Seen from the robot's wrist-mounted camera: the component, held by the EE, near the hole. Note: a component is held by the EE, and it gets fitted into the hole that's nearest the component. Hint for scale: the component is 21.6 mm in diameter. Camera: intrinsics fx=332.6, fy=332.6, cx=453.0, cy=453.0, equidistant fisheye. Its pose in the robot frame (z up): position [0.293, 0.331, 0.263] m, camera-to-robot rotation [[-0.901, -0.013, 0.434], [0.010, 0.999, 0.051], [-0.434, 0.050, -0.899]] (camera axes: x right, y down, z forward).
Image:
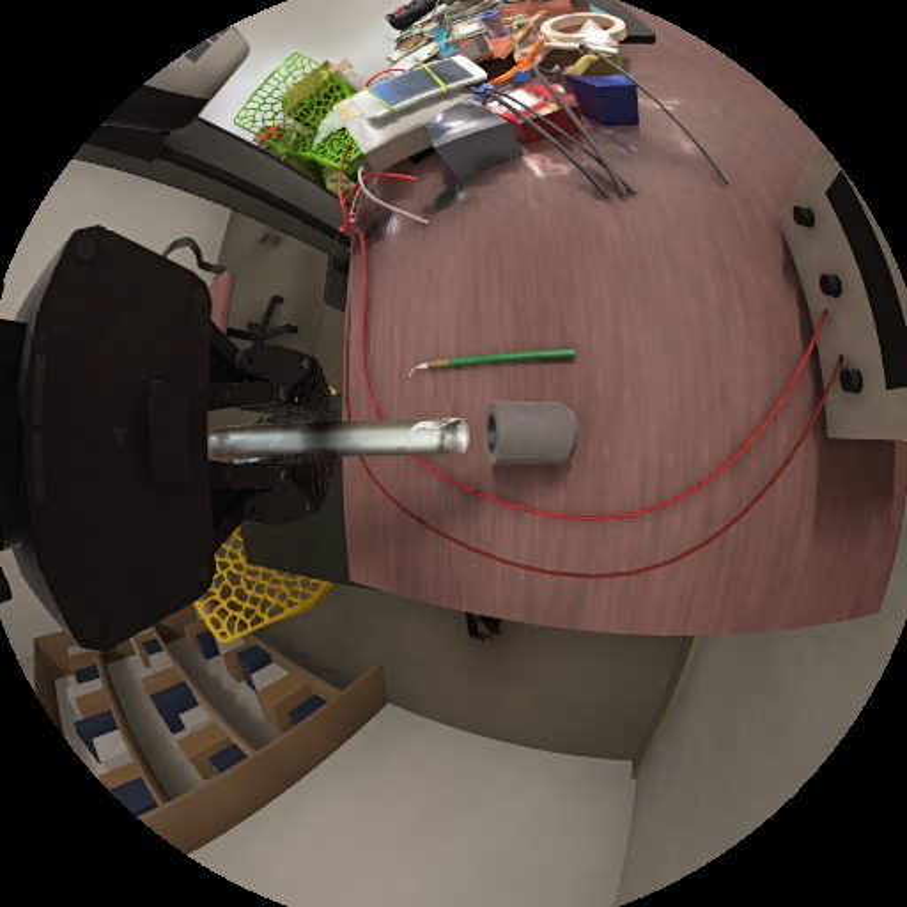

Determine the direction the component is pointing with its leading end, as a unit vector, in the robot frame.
[-0.83, -0.01, -0.56]

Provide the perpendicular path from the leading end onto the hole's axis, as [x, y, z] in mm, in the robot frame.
[5.7, -2.0, -8.7]

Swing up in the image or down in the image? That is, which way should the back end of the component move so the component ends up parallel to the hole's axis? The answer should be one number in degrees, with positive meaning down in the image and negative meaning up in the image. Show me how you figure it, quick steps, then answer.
Leading end at [466, 436]
50 mm back along its center line: [384, 437]
If it were straight, that would be at [384, 437]
The difference has a component of 0.4 px down in the image
At about 1.66 px/mm, that's 0.4 / 1.66 = 0.2 mm
Its back end leans asin(0.2 / 50) = 0° that way
Final answer: 0

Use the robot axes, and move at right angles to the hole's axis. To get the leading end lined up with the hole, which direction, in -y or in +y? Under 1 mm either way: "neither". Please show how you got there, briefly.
Move down in the image ≈ -2.0 mm, along [0.00, 1.00, 0.00]
Move away from the camera ≈ 10.4 mm, along [0.54, -0.01, -0.84]
y: -2.0 × 1.0 + 10.4 × -0.01 = -2.1 mm
Final answer: -y

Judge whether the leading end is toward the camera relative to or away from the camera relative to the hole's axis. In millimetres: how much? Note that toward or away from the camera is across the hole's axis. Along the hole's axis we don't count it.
Unclear from this view: somewhere between 28.0 mm toward and 7.0 mm toward. A closer look or another angle would help.

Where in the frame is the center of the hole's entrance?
[491, 433]

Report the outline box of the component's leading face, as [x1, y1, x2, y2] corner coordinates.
[464, 420, 469, 451]

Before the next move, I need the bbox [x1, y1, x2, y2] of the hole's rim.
[487, 415, 495, 450]

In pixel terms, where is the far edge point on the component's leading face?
[464, 436]

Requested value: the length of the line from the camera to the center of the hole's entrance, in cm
21.8 cm

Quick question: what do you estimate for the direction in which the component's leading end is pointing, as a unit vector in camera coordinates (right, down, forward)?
[0.99, -0.02, 0.14]

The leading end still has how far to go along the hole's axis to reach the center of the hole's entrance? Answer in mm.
18.1 mm

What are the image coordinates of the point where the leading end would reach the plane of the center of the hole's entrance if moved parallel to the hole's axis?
[495, 436]
